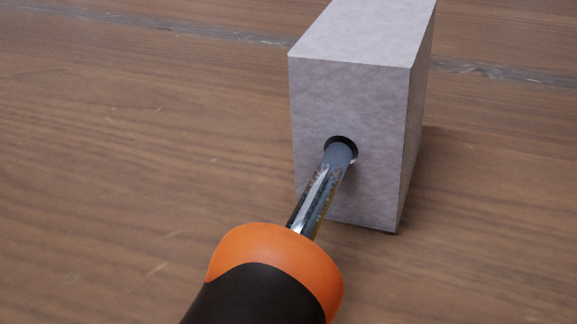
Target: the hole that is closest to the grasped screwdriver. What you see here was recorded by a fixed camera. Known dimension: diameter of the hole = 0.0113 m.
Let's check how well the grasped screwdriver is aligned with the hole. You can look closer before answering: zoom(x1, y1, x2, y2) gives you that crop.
zoom(300, 120, 420, 240)
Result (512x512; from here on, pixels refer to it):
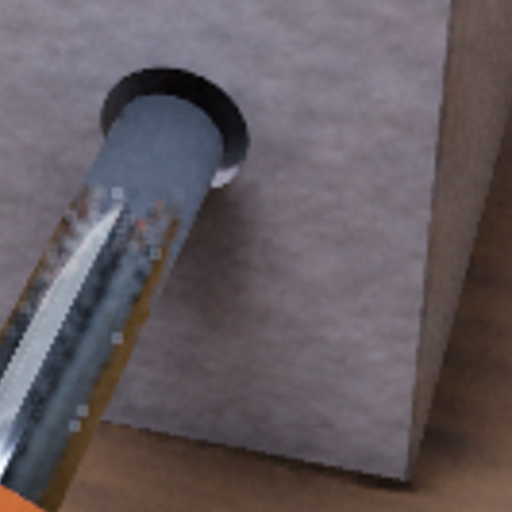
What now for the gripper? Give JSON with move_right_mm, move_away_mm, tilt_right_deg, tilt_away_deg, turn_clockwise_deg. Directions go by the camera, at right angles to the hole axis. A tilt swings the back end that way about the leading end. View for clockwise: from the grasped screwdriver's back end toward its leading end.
{"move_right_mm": 0.1, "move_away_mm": 0.4, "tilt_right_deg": 1, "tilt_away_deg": -3, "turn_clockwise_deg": 0}
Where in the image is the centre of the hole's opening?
[174, 131]
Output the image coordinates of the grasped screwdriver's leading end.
[169, 138]
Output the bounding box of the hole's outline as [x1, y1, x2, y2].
[100, 67, 248, 193]
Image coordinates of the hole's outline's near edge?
[200, 75]
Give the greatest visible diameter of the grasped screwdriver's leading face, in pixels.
113 px
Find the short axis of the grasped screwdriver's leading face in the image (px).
86 px
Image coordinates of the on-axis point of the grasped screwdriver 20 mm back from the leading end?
[83, 310]
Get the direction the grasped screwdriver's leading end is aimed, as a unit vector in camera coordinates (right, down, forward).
[0.36, -0.59, 0.72]
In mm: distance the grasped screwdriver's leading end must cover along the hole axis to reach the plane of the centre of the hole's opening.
1.6 mm
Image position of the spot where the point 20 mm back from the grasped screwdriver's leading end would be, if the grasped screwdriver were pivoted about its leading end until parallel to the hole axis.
[90, 302]
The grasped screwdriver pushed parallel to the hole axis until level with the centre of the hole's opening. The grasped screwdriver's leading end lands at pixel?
[175, 126]
